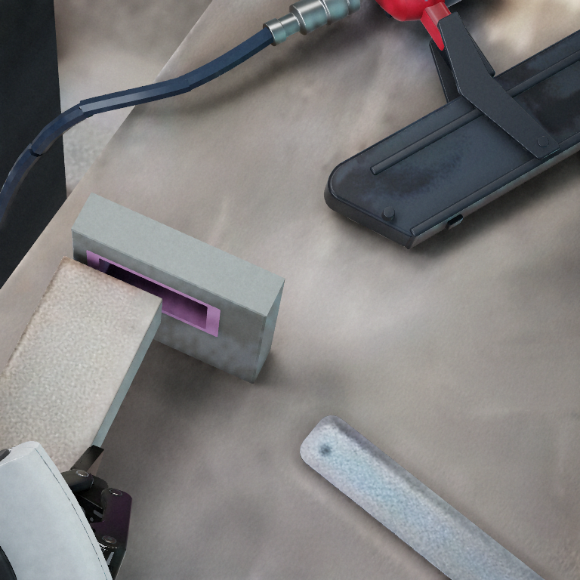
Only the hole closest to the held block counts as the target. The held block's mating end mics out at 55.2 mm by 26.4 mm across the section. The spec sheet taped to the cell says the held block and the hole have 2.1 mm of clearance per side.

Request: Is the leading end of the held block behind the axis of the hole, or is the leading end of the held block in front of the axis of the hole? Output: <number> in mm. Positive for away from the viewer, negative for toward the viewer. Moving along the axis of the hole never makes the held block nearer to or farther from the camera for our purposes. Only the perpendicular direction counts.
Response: 5.5
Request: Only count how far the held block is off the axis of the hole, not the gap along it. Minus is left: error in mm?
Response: -18.9 mm
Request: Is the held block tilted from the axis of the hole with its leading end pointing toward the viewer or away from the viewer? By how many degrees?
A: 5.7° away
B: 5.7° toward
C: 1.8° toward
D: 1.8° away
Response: A
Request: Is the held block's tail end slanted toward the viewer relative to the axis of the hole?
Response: Yes
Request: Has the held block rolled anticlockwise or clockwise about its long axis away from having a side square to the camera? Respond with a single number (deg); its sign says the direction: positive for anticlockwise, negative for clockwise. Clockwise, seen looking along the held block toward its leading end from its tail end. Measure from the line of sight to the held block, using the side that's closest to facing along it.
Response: 11.7
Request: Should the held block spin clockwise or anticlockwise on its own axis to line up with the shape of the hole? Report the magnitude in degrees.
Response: Clockwise, 0.7°
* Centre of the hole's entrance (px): (152, 294)
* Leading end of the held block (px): (112, 288)
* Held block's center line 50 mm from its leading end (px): (68, 370)
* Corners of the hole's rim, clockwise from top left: (99, 258), (207, 306), (205, 329), (100, 281)
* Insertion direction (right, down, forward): [0.41, -0.83, 0.38]
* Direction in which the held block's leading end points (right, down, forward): [0.39, -0.79, 0.47]
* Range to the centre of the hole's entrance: 90.0 cm
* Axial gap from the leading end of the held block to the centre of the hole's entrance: 5.4 mm
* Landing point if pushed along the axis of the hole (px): (117, 279)
